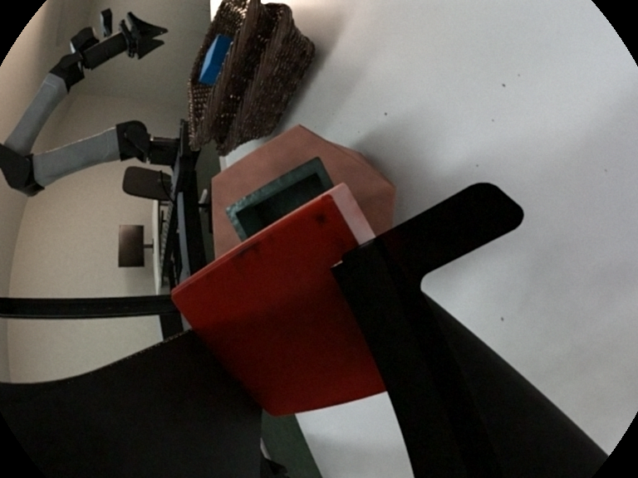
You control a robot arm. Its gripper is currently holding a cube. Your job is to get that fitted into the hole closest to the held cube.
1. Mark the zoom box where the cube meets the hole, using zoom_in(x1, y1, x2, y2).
zoom_in(140, 108, 510, 478)
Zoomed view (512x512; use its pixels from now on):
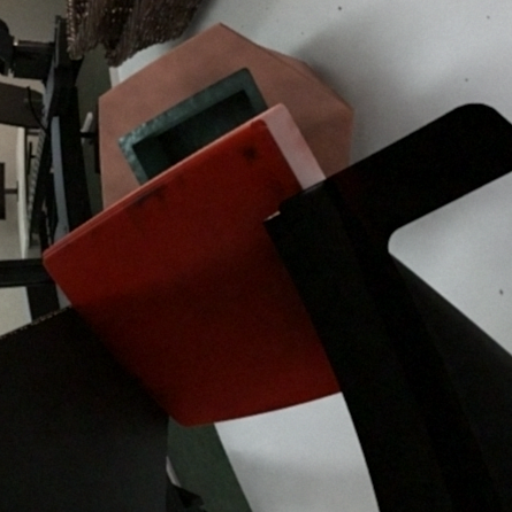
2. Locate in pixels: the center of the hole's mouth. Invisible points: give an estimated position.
(213, 175)
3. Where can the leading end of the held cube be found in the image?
(251, 219)
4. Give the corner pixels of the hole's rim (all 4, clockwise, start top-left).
(130, 145), (241, 83), (303, 208), (190, 254)
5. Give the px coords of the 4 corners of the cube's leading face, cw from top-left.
(142, 185), (283, 101), (364, 252), (226, 310)
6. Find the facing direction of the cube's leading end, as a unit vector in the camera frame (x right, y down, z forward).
[0.16, -0.26, 0.95]
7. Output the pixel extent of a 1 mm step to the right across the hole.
2.6
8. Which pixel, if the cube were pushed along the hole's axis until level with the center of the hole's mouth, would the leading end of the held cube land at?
(262, 191)
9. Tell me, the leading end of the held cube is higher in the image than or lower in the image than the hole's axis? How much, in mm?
lower, 5.4 mm
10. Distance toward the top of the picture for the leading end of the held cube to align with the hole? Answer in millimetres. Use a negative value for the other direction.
5.4
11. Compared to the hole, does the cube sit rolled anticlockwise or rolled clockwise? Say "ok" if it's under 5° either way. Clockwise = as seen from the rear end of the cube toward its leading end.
ok
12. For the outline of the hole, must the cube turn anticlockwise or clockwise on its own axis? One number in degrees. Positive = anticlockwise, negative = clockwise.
-4
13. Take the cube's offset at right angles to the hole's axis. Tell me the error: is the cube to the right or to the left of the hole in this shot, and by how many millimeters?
To the right, 18.7 millimeters
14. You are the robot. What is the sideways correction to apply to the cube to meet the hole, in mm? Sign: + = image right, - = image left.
-18.7 mm
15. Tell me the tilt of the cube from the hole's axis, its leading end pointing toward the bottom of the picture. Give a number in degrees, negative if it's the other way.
0
